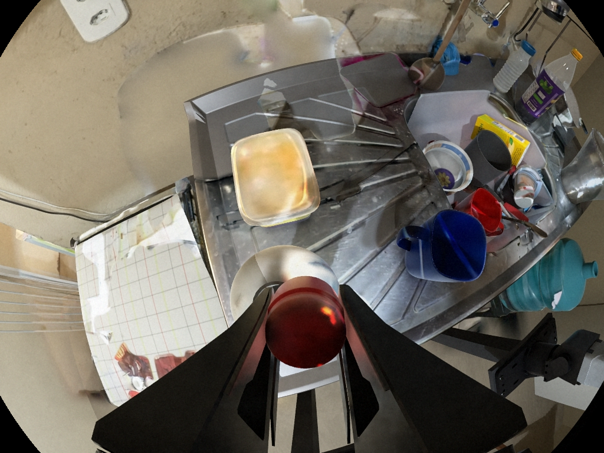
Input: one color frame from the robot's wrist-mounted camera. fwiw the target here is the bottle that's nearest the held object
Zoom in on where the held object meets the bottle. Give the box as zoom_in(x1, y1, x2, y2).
zoom_in(230, 220, 400, 390)
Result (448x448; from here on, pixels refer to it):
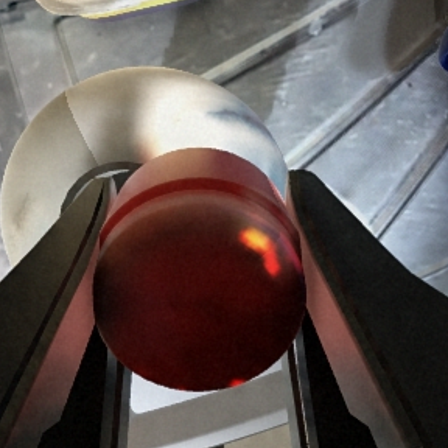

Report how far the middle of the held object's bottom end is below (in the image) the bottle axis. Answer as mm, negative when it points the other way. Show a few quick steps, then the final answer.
Leading end at [199, 230], bottle at [123, 226]
Gap along the axis ≈ 5.8 mm
Pushed straight on, it lands at [199, 227]
Its miss has a component of 0.4 px down in the image
Scale that way ≈ 5.79 px/mm
Offset = 0.4 / 5.79 = 0.1 mm
Answer: +0.1

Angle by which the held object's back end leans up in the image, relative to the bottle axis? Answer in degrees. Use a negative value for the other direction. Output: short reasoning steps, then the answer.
Leading end at [199, 230]
30 mm back along its center line: [199, 310]
If it were straight, that would be at [197, 251]
The difference has a component of 60.5 px down in the image
At about 8.47 px/mm, that's 60.5 / 8.47 = 7.1 mm
Its back end leans asin(7.1 / 30) = 14° that way, so its leading end points up in the image
Answer: -14

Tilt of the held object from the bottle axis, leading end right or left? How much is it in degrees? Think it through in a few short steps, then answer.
Leading end at [199, 230]
30 mm back along its center line: [199, 310]
If it were straight, that would be at [197, 251]
The difference has a component of 2.5 px right
At about 8.84 px/mm, that's 2.5 / 8.84 = 0.3 mm
Its back end leans asin(0.3 / 30) = 1° that way, so its leading end points left
Answer: left, 1°

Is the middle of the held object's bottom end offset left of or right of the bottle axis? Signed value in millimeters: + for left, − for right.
-12.9

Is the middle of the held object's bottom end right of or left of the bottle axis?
right

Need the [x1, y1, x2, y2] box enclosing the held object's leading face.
[111, 145, 286, 307]

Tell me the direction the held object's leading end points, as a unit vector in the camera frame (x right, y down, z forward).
[0.01, 0.02, 1.00]

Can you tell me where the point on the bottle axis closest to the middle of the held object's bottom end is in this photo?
[118, 228]
